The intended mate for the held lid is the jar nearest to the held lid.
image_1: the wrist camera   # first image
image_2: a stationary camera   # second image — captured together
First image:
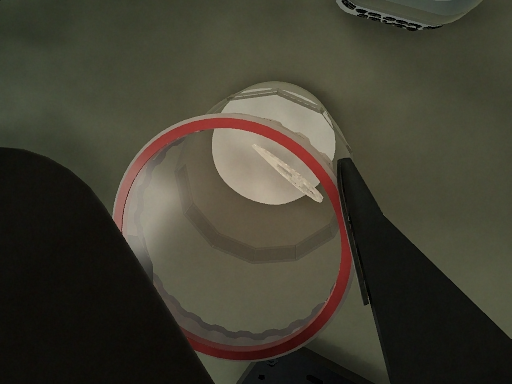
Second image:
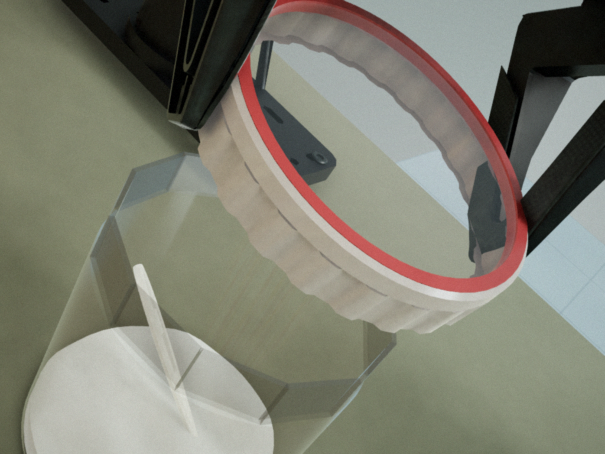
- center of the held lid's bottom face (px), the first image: [237, 232]
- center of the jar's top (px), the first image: [263, 184]
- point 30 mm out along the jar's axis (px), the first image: [256, 211]
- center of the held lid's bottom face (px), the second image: [353, 169]
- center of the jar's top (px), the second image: [264, 256]
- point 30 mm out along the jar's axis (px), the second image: [323, 167]
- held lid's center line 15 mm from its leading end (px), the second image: [392, 131]
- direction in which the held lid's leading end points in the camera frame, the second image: [-0.56, 0.52, 0.65]
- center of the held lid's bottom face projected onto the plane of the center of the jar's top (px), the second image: [297, 250]
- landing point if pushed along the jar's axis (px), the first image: [246, 204]
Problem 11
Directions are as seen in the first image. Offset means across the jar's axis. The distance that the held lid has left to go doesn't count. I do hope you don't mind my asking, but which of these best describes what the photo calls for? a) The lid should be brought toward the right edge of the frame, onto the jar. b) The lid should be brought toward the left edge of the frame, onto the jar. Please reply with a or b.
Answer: a
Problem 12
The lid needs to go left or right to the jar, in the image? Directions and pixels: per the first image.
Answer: Right
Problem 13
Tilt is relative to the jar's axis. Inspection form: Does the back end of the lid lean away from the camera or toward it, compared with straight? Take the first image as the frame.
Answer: The back end leans 7° toward the camera.
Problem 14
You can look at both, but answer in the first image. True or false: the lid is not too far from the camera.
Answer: False
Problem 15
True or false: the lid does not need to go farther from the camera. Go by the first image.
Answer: True
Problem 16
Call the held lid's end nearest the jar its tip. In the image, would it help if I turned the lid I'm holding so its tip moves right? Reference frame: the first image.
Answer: No
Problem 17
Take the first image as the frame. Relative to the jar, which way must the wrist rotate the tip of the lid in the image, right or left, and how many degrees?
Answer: Left, 11 degrees
